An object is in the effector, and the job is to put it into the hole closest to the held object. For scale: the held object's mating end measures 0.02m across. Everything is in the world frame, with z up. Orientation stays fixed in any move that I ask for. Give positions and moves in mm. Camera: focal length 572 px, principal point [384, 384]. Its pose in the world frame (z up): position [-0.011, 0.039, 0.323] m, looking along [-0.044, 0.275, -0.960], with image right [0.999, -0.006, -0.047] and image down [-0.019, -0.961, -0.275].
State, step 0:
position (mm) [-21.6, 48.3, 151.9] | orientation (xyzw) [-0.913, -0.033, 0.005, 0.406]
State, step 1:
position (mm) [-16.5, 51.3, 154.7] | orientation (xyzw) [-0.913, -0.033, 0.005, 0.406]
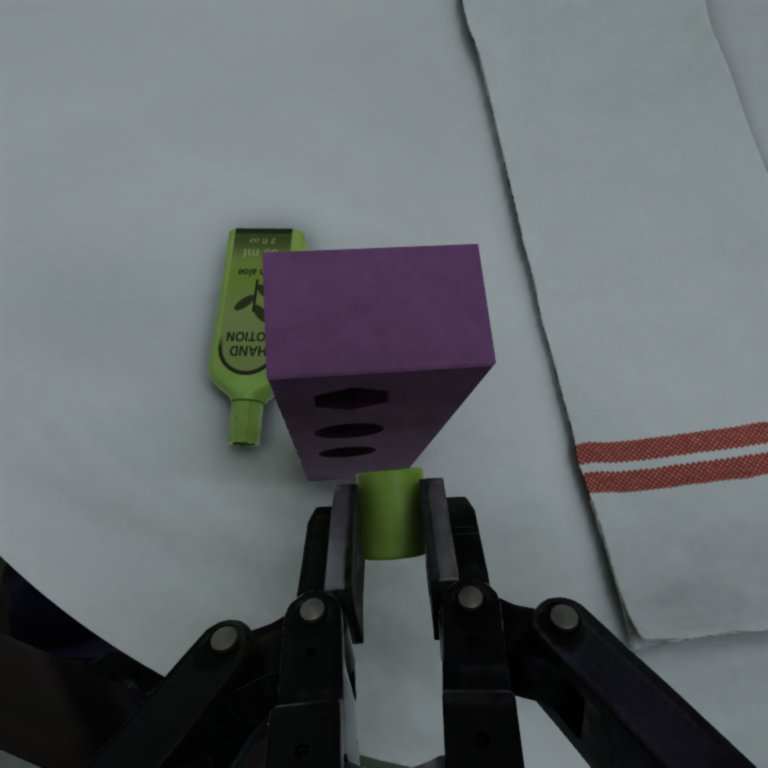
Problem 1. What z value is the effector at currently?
154.7 mm
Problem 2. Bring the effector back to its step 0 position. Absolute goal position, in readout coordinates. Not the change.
[-21.6, 48.3, 151.9]
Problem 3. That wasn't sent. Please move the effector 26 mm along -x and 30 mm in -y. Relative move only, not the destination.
[-26.0, -30.0, 0.0]
